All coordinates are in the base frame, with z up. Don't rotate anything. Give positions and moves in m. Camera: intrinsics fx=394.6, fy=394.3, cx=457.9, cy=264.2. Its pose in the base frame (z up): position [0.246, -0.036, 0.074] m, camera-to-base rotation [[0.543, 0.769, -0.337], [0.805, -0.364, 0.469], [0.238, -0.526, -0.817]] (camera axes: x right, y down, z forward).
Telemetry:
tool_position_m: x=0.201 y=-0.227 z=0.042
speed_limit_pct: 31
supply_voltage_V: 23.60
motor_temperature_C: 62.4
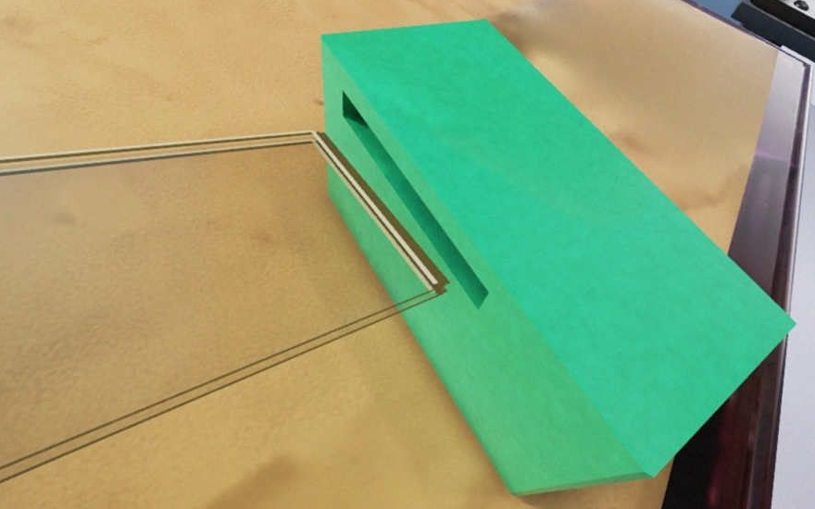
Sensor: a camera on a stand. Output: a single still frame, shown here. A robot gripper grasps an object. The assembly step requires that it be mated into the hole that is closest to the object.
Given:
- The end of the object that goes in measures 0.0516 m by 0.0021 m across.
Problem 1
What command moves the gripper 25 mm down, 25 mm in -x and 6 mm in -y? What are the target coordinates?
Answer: x=0.176 y=-0.233 z=0.017

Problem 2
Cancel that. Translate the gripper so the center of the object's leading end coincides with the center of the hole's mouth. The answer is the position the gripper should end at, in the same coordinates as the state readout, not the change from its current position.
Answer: x=0.201 y=-0.221 z=0.042
